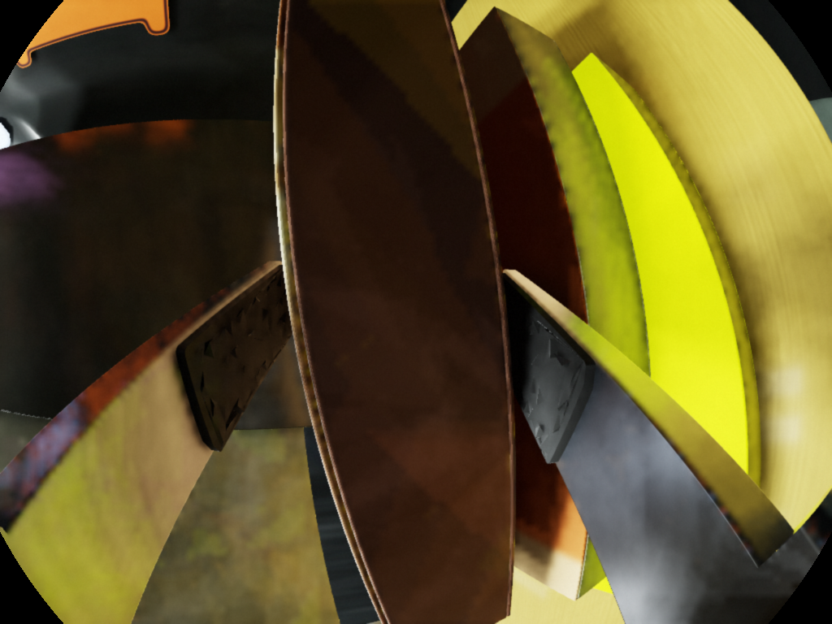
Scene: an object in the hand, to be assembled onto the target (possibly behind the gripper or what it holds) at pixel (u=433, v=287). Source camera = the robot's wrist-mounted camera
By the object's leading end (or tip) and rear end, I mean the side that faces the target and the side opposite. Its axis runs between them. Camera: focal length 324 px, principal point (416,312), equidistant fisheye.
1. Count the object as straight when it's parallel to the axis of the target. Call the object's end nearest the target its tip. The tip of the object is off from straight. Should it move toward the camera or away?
away

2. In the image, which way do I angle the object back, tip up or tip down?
Tip down

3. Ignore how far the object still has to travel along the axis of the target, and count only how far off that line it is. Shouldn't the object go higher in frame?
No

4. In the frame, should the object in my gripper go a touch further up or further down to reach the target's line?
down

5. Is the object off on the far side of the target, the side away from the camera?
No
